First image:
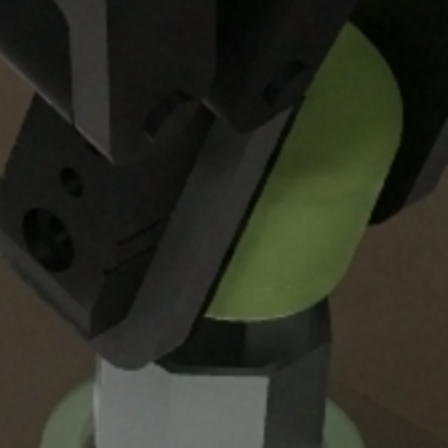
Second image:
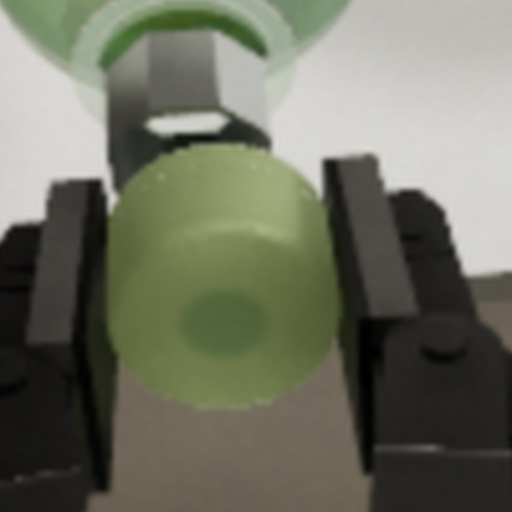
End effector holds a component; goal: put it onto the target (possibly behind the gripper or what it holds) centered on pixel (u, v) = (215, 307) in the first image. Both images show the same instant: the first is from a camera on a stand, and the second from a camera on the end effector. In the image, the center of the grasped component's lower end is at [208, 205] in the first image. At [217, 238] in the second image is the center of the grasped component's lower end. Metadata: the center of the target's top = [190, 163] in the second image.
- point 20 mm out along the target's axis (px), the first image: [229, 138]
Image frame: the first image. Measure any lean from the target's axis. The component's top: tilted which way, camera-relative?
Toward the camera.
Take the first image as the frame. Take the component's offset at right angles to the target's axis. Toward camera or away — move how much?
2.6 mm away from the camera.
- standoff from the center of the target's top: 13.8 mm
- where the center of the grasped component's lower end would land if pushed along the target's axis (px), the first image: [199, 322]
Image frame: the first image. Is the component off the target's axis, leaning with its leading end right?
no
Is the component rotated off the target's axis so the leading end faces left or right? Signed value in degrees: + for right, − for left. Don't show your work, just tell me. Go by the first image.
-13
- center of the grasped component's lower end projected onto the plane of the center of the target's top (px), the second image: [211, 159]
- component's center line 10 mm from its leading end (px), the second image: [221, 284]
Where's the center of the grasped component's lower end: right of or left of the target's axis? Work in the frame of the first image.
left
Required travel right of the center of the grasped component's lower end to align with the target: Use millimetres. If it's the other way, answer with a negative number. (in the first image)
1.5
